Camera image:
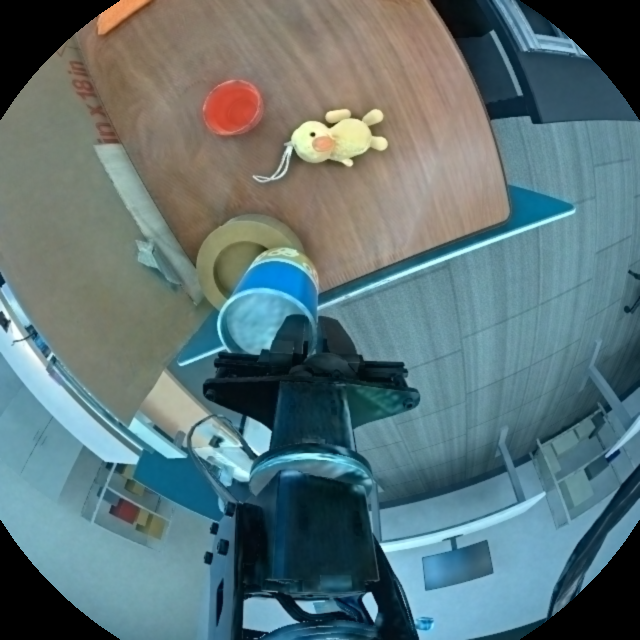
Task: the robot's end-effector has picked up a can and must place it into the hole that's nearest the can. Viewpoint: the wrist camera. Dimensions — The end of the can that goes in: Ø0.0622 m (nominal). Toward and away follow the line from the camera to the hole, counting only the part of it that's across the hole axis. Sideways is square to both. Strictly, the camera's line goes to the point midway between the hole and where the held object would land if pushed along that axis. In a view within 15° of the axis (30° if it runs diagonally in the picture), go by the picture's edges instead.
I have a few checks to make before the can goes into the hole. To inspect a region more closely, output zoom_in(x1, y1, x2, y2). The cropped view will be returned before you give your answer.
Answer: zoom_in(150, 170, 390, 410)
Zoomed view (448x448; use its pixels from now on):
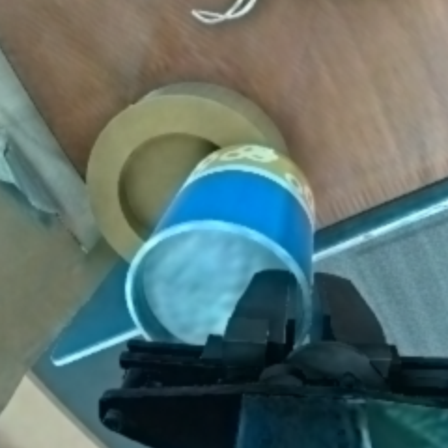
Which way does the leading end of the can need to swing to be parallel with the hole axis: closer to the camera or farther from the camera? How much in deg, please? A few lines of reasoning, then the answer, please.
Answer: If it were straight, the can would be seen about 27° from end-on
It's seen about 27° from end-on
Its tail end leans 27 - 27 = 0°
Answer: 0 degrees
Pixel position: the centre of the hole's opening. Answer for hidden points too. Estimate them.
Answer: (181, 199)
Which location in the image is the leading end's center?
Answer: (248, 207)
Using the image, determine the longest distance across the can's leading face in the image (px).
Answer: 131 px
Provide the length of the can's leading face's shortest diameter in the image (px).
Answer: 118 px
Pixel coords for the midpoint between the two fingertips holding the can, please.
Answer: (303, 302)
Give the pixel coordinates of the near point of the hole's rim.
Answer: (209, 140)
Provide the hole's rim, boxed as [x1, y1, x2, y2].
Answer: [118, 132, 250, 258]
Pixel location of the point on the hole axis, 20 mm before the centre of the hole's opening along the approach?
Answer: (170, 218)
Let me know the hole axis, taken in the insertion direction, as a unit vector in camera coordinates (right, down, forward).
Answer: [0.03, -0.56, 0.83]
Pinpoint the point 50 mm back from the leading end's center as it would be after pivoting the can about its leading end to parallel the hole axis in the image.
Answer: (229, 264)
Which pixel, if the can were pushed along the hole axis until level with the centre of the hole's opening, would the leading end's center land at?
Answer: (249, 204)
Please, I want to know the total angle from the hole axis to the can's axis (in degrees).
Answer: 0 degrees
